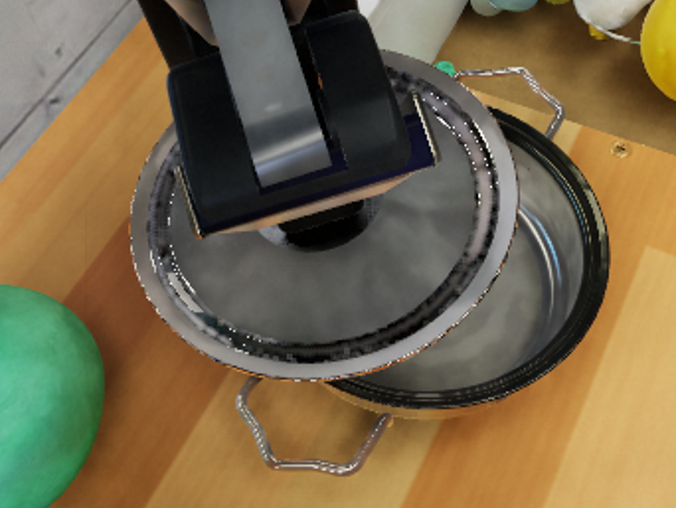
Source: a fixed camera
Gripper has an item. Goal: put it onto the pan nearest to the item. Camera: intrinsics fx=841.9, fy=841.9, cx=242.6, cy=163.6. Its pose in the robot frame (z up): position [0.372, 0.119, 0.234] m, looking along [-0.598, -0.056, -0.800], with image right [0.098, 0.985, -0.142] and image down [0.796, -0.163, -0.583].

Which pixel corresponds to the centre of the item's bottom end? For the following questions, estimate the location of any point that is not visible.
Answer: (317, 200)
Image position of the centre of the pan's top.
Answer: (416, 231)
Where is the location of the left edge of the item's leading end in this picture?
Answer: (157, 214)
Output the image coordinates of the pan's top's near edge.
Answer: (431, 410)
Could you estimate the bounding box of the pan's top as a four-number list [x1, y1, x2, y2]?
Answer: [237, 93, 610, 406]
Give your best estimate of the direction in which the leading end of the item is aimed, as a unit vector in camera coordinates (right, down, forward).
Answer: [0.23, 0.56, 0.79]
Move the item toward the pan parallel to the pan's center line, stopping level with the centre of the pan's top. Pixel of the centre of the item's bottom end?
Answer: (322, 238)
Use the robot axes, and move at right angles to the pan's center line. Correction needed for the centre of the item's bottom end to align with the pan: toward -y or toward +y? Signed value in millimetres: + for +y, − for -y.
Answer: 26
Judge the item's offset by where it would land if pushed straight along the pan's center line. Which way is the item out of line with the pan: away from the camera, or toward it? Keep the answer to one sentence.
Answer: It is out of line toward the camera.
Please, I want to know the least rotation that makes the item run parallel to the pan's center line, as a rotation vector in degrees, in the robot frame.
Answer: [-5, 0, 0]
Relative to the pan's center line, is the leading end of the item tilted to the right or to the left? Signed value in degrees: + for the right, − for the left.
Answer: 5
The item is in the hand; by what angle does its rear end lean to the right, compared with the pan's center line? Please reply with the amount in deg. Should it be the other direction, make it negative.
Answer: -5
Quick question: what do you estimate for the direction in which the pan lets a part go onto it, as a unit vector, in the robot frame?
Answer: [0.00, 0.00, -1.00]
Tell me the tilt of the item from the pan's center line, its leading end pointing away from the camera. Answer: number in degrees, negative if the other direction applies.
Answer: 1
